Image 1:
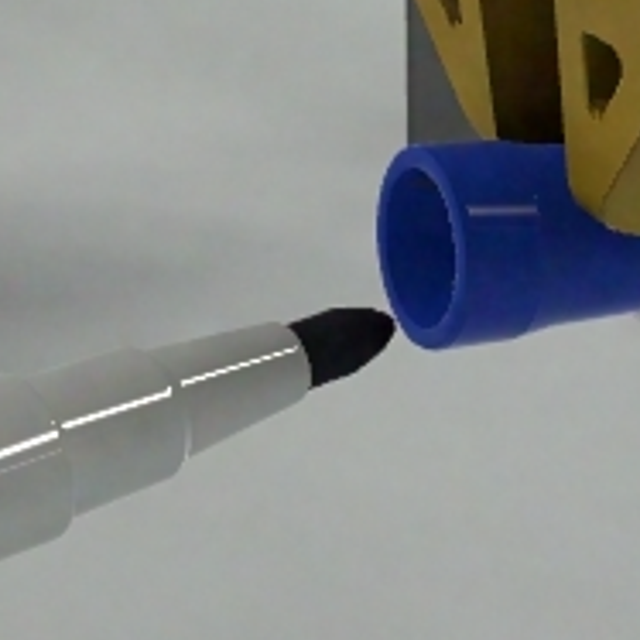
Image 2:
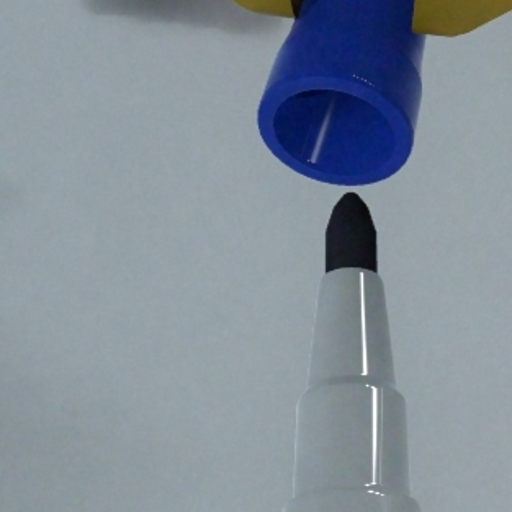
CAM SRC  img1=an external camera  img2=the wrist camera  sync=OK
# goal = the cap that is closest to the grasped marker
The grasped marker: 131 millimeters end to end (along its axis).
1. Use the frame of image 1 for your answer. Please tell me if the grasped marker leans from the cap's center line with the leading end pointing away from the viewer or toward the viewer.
away

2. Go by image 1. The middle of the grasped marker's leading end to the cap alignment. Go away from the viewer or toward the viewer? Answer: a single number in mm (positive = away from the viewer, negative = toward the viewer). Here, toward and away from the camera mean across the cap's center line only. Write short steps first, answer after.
Image 1: leading end at (391, 322), cap at (418, 248)
Image 2: leading end at (350, 194), cap at (333, 135)
Let g be the gap along the axis, d the offset away from image 1's camera, and s the offset downward in image 1
s ≈ 4.7 mm
In image 1 it looks 2.3 mm out along the axis: 0.9 g + 0.43 d = 2.3
In image 2 it looks 2.8 mm across the axis (right is positive): -0.85 d + 0.53 s = 2.8
Solving: g = 2.7 mm, d = -0.4 mm
Answer: 0.4

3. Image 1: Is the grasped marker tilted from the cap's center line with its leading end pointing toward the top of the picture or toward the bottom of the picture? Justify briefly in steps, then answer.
Leading end at (391, 322)
20 mm back along its center line: (144, 413)
If it were straight, that would be at (114, 353)
The difference has a component of 62.4 px toward the bottom of the picture
At about 15.42 px/mm, that's 62.4 / 15.42 = 4.0 mm
Its back end leans asin(4.0 / 20) = 12° that way, so its leading end points toward the top of the picture
Answer: up
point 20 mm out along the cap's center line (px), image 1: (142, 277)
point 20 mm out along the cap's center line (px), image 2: (284, 325)
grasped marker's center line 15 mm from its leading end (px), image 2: (351, 349)
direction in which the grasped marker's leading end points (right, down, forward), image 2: [0.01, -0.95, 0.32]
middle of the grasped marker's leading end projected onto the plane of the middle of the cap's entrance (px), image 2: (356, 171)
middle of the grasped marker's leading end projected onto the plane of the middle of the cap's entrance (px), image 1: (428, 318)

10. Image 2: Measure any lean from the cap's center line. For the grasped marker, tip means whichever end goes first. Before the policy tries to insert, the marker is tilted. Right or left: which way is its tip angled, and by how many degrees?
Left, 12 degrees

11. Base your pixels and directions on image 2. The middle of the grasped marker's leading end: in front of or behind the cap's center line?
behind

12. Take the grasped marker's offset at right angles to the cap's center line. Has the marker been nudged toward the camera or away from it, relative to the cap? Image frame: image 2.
Away from it
